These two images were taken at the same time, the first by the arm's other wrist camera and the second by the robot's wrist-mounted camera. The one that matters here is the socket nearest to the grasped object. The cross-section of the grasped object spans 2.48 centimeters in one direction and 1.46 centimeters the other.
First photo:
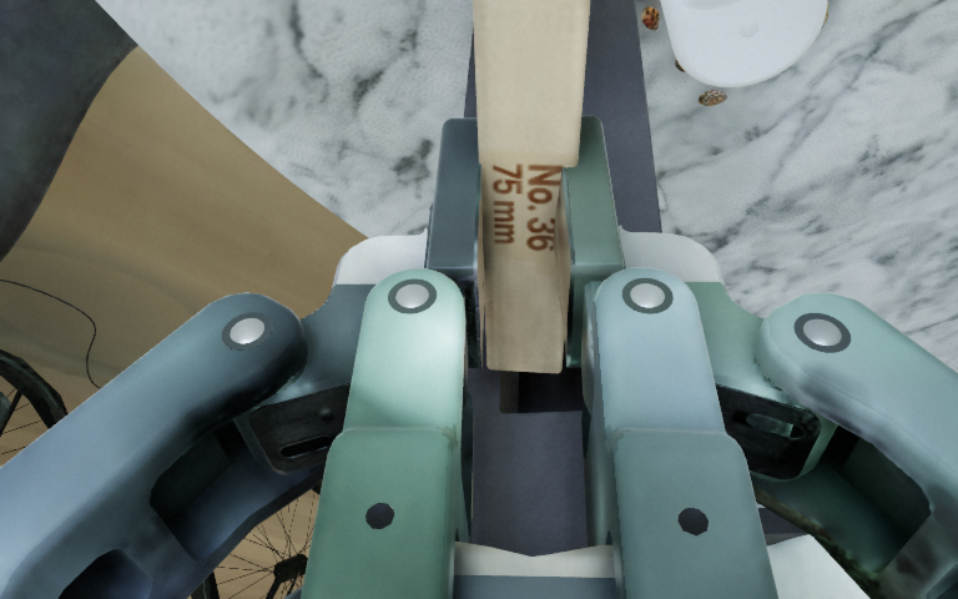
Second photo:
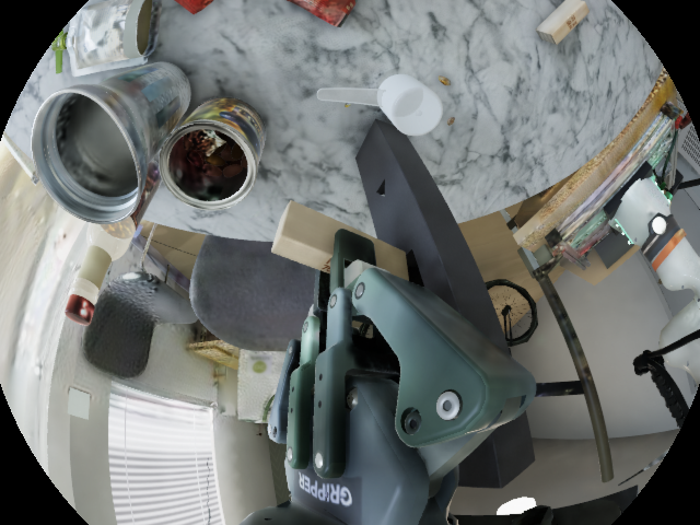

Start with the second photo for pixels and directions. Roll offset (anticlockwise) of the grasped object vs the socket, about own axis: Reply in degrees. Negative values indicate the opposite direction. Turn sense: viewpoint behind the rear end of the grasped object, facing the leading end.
-1

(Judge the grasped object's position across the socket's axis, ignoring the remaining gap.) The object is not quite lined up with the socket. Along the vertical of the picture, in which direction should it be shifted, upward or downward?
Downward

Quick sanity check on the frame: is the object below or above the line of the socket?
Above

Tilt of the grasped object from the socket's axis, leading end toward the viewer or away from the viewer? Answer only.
away

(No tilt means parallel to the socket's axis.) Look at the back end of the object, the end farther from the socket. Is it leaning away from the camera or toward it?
Toward it

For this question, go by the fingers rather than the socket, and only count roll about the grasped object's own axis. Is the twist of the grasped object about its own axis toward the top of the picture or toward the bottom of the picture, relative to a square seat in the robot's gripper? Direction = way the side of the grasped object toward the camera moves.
down

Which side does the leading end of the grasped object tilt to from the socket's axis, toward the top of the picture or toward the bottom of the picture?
down

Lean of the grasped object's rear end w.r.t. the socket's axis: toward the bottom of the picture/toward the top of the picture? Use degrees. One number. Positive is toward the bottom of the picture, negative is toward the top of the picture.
-13

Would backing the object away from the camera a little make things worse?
Yes

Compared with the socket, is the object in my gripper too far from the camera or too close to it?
It's too far from the camera.
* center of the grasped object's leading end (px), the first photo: (527, 326)
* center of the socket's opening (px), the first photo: (544, 350)
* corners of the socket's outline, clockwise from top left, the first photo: (504, 298), (586, 292), (590, 410), (499, 414)
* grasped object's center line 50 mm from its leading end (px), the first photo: (532, 111)
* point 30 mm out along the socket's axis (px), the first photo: (522, 262)
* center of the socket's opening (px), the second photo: (410, 276)
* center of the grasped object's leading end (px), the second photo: (400, 274)
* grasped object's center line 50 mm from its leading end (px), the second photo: (325, 243)
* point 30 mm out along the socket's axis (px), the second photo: (365, 271)
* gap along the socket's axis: 4.4 mm
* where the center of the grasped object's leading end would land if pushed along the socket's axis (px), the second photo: (406, 274)
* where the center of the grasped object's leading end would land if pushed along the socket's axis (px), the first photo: (530, 338)
